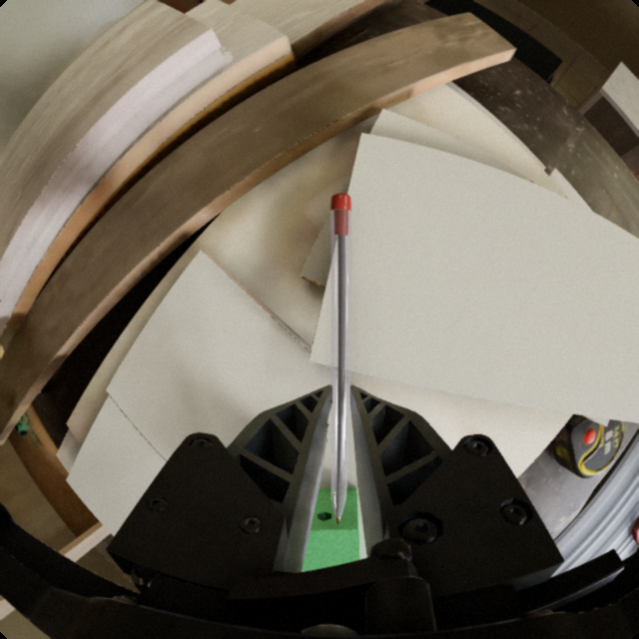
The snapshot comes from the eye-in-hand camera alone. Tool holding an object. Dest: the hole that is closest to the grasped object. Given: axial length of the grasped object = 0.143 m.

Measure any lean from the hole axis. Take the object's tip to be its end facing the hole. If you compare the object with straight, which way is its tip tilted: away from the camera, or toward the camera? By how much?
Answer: Away from the camera, 12 degrees

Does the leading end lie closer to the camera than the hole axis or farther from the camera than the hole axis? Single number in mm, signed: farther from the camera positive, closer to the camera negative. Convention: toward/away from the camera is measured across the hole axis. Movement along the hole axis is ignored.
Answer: -8.8
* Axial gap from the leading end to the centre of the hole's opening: 0.6 mm
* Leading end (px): [337, 524]

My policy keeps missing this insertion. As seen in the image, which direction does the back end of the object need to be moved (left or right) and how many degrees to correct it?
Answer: Left, 4 degrees

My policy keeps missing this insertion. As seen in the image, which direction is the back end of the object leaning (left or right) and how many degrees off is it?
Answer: Right, 4 degrees
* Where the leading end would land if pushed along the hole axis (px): [338, 525]

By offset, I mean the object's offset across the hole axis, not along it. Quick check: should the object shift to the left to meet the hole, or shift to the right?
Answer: It should shift to the left.

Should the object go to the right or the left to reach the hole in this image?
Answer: The left
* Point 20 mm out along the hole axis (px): [321, 484]
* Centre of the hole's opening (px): [324, 516]
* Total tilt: 13°
